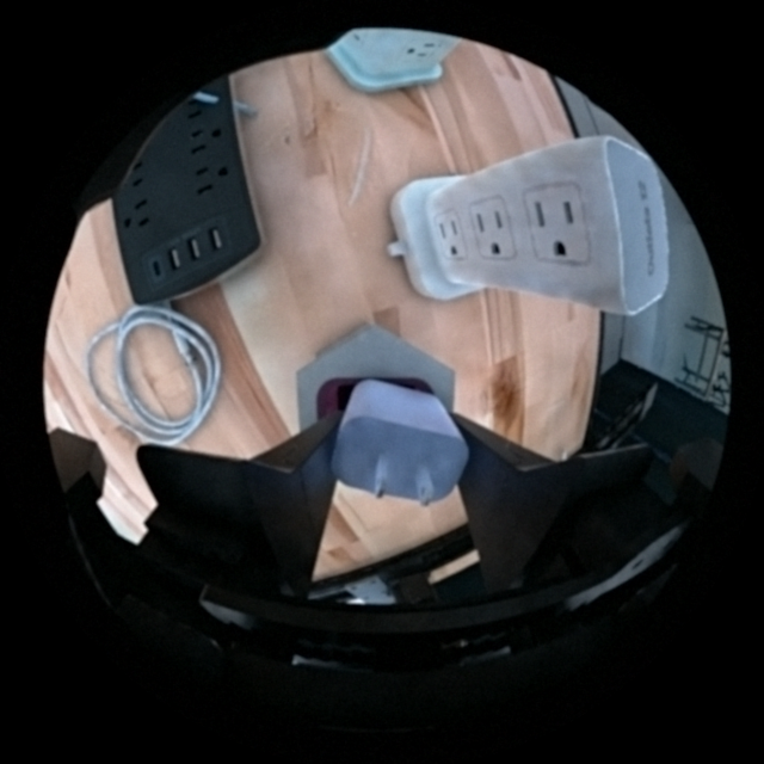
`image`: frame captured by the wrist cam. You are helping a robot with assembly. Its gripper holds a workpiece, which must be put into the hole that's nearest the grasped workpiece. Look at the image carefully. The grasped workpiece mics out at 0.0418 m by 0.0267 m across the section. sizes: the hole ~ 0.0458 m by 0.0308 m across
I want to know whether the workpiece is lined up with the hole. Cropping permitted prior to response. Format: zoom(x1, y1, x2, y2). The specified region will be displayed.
zoom(260, 300, 510, 550)
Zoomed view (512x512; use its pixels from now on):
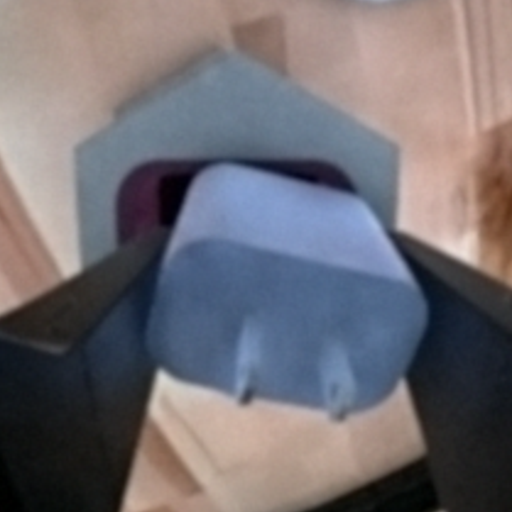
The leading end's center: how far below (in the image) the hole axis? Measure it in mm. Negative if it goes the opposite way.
-1.9
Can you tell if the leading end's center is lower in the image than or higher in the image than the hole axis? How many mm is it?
1.9 mm higher
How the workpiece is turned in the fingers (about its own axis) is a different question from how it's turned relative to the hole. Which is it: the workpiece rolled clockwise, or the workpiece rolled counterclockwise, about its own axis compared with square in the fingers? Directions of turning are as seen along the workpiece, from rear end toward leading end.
clockwise
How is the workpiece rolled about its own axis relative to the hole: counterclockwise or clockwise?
clockwise
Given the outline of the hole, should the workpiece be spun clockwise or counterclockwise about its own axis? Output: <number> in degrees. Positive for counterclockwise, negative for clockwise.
15
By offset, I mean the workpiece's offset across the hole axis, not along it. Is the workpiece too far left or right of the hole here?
right
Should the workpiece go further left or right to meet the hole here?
left
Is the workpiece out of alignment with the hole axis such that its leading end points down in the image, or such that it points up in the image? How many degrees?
7 degrees up
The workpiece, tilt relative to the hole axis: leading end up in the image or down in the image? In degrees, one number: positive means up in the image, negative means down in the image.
7
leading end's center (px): (276, 234)
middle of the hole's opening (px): (236, 240)
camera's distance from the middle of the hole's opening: 12.5 cm
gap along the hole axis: 2.1 mm
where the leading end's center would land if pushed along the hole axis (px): (275, 232)
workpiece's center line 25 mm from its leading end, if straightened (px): (283, 269)
